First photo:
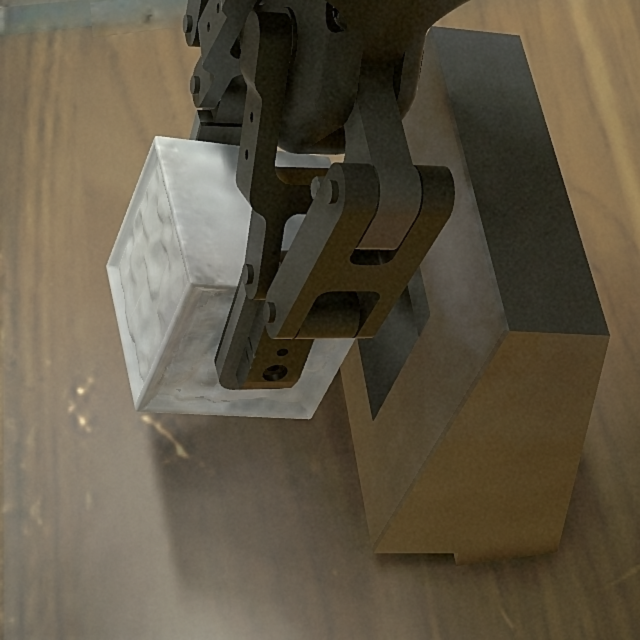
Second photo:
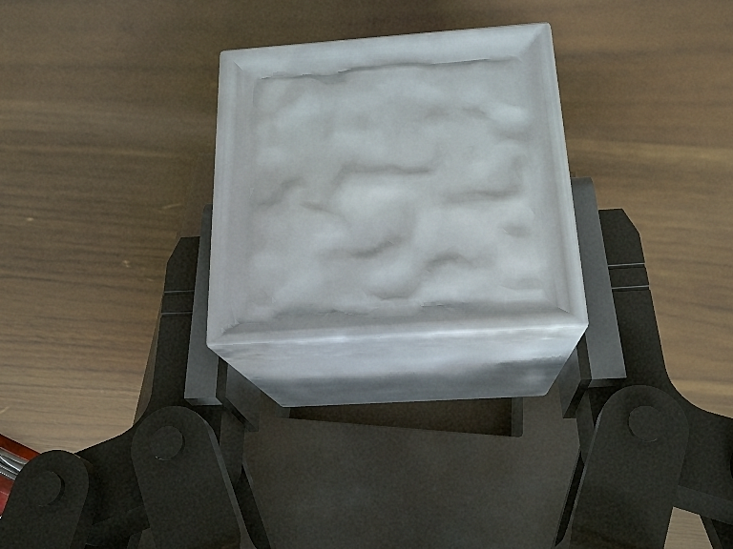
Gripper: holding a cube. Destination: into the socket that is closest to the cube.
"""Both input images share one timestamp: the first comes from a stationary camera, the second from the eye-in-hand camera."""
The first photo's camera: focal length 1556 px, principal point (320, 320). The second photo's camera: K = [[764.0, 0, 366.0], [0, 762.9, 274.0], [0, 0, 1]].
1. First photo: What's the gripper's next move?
Tilt the cube's back end 8° away from the camera, pivoting on its leading end. Roll it 6° clockwise, as seen from its back end. Then guide it straight in.
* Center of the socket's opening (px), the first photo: (384, 290)
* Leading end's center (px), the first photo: (321, 288)
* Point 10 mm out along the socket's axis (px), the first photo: (350, 288)
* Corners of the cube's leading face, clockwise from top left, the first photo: (331, 155), (381, 297), (311, 420), (270, 279)
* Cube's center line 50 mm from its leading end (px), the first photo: (151, 273)
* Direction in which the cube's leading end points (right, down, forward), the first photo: [0.90, 0.07, 0.42]
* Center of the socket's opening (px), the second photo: (405, 319)
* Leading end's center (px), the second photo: (406, 284)
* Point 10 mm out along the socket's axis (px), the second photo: (405, 302)
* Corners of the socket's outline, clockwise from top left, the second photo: (304, 217), (523, 230), (522, 437), (274, 417)
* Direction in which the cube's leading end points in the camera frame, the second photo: [0.11, 0.32, 0.94]
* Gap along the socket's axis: 18.3 mm
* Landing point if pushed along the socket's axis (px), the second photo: (405, 317)
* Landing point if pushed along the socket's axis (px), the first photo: (383, 291)
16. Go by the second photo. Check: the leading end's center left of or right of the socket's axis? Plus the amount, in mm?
Right, 0.1 mm
